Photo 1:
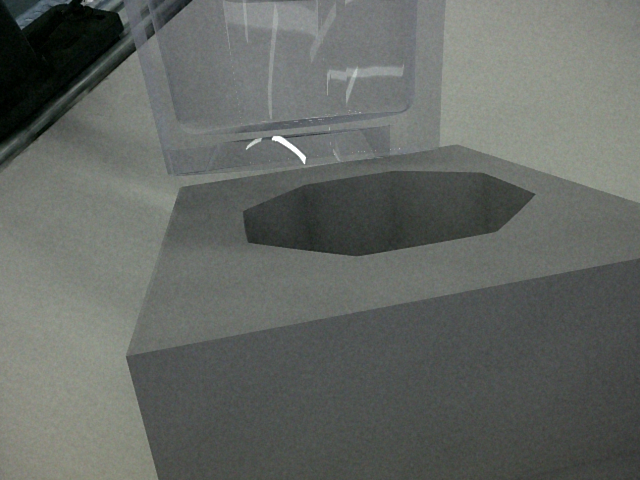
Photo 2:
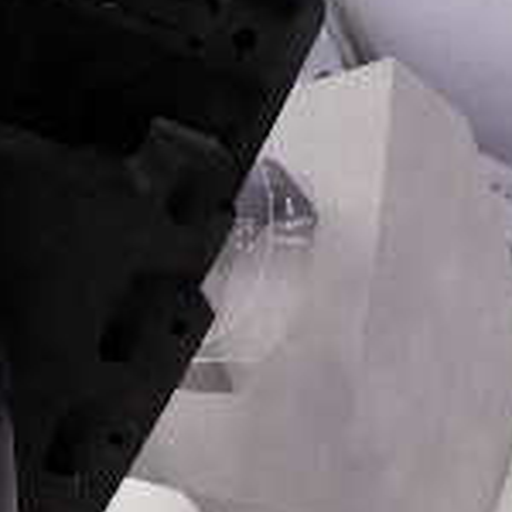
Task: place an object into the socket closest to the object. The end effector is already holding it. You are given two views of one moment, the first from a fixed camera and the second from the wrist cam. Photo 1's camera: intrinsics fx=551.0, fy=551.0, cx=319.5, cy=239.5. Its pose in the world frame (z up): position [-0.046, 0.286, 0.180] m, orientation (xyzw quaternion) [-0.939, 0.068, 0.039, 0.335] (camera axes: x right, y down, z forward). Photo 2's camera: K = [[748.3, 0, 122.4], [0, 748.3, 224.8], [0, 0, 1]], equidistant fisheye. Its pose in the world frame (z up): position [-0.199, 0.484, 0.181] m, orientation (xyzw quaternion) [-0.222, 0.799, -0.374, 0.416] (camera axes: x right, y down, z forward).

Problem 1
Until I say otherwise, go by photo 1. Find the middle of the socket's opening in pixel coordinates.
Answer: (379, 203)
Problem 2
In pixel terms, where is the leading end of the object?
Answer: (301, 161)
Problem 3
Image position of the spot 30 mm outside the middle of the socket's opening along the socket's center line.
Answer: (369, 84)
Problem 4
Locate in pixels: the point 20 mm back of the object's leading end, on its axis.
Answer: (293, 77)
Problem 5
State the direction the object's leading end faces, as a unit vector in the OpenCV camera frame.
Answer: [0.10, 0.98, 0.17]
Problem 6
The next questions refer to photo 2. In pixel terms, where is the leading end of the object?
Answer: (230, 245)
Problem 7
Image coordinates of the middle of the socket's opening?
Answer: (219, 273)
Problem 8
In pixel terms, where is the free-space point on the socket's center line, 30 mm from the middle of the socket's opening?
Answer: (140, 240)
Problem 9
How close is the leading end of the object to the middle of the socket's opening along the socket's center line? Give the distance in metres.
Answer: 0.0142 m
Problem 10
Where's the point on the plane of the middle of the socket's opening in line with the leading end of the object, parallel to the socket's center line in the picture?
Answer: (267, 261)
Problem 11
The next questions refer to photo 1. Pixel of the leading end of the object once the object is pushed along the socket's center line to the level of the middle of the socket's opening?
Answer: (309, 217)
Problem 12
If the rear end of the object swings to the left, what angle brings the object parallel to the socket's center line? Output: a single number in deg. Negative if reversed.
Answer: 1
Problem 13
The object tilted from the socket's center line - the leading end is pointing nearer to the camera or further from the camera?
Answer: Nearer
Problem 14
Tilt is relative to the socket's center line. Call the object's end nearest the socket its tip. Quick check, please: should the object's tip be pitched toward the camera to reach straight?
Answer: No
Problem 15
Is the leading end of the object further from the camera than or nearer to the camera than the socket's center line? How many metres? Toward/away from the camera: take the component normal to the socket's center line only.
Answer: 0.0058 m nearer
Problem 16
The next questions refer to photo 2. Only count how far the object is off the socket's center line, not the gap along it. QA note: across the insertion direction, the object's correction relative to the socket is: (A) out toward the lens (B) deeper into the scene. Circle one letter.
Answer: B
